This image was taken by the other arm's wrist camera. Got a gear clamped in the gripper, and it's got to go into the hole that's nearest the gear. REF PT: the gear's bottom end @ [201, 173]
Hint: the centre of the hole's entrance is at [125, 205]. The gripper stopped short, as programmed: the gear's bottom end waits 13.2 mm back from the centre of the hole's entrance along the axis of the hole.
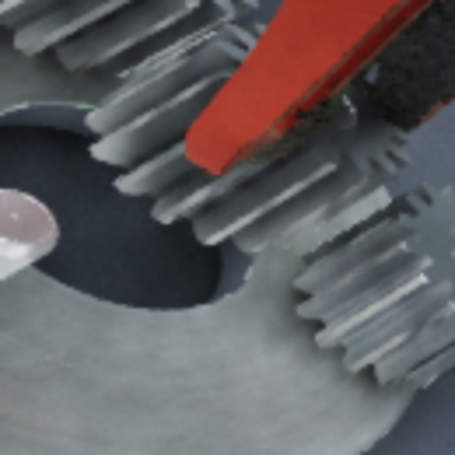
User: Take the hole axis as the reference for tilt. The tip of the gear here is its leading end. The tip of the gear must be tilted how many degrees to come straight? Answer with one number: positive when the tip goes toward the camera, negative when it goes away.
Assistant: -5°

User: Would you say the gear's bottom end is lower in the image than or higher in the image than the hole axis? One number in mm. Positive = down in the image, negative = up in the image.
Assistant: 2.1

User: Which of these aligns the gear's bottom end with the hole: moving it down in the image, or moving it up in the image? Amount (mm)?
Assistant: up, 2.1 mm

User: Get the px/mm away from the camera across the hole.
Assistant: 4.0

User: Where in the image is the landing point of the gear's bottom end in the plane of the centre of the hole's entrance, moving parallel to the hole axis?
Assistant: [137, 210]

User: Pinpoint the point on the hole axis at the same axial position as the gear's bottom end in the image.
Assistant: [190, 167]
